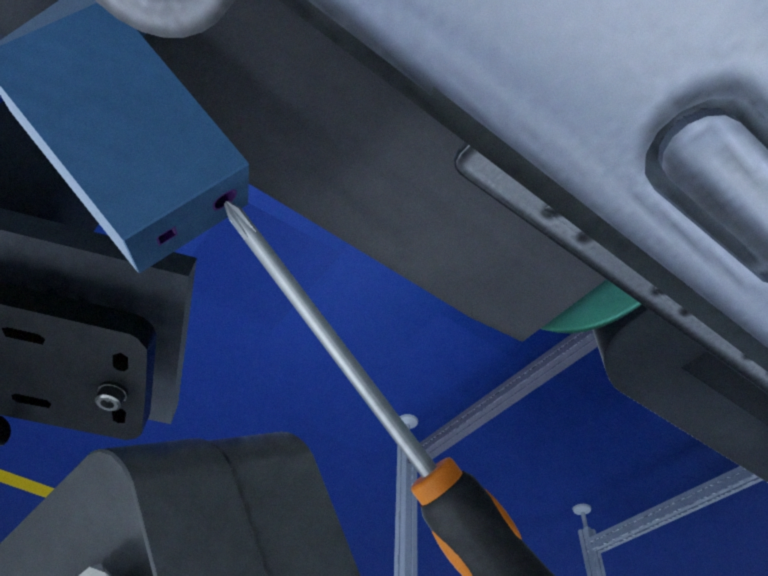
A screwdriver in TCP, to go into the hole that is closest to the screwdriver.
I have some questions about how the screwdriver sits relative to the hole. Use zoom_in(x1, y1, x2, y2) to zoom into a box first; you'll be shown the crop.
zoom_in(180, 180, 310, 310)
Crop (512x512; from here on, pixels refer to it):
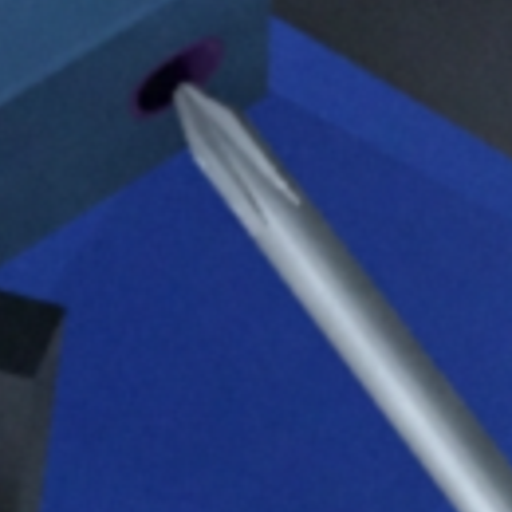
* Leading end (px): (183, 88)
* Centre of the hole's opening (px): (176, 78)
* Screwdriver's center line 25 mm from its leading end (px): (420, 403)
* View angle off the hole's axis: 68°
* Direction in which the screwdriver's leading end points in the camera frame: [-0.61, -0.78, 0.15]
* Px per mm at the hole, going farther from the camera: 6.2
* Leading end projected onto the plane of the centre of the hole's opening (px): (173, 76)
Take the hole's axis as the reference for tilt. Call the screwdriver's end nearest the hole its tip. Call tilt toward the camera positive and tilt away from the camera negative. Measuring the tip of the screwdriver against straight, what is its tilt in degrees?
-2°
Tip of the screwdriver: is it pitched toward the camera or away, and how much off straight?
Away, 2°
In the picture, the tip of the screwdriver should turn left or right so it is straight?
left
